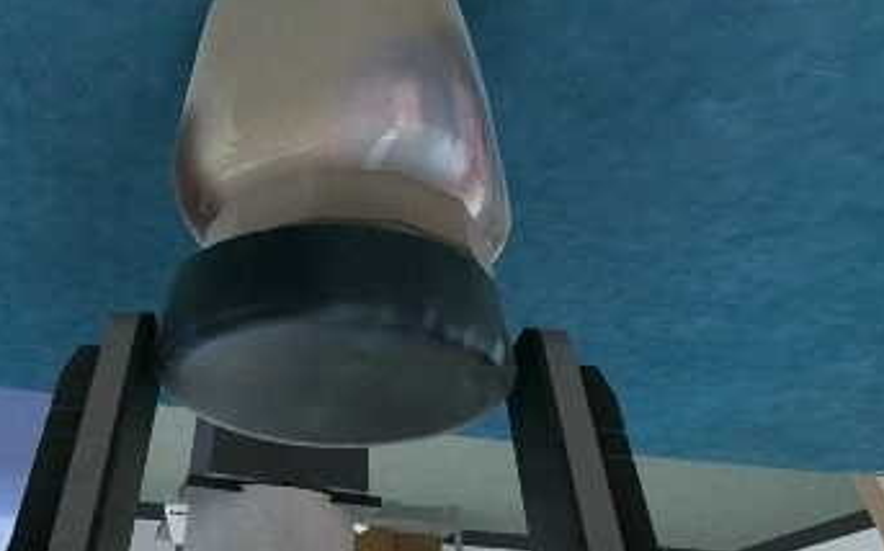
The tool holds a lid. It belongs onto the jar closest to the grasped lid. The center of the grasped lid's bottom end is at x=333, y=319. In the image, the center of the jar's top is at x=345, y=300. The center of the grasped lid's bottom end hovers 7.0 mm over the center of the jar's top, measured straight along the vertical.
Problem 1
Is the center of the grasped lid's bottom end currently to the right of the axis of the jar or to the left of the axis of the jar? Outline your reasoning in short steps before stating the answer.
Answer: Leading end at x=333, y=319, jar at x=345, y=300
Gap along the axis ≈ 7.0 mm
Pushed straight on, it lands at x=334, y=287
Its miss has a component of 11.8 px to the left
Scale that way ≈ 4.83 px/mm
Offset = 11.8 / 4.83 = 2.4 mm
Final answer: Left
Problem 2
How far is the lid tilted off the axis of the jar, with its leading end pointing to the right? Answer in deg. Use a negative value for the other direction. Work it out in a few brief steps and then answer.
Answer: Leading end at x=333, y=319
10 mm back along its center line: x=332, y=370
If it were straight, that would be at x=333, y=370
The difference has a component of 0.3 px to the left
At about 5.38 px/mm, that's 0.3 / 5.38 = 0.1 mm
Its tail end leans asin(0.1 / 10) = 1° that way, so its leading end points to the right
Final answer: 1
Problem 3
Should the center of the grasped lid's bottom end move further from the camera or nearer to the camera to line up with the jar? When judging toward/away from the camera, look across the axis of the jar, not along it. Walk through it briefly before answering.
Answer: Leading end at x=333, y=319, jar at x=345, y=300
Gap along the axis ≈ 7.0 mm
Pushed straight on, it lands at x=334, y=287
Its miss has a component of 12.8 px nearer to the camera
Scale that way ≈ 2.42 px/mm
Offset = 12.8 / 2.42 = 5.3 mm
Final answer: Further
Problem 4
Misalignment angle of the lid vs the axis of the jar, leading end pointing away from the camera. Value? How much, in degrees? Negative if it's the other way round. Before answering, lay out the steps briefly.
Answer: If it were straight, the lid would be seen about 63° from end-on
It's seen about 64° from end-on
Its tail end leans 64 - 63 = 1° further from the camera, so its leading end points nearer to the camera
Final answer: -1
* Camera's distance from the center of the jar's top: 14.4 cm
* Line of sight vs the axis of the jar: 62 degrees
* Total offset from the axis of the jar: 5.8 mm
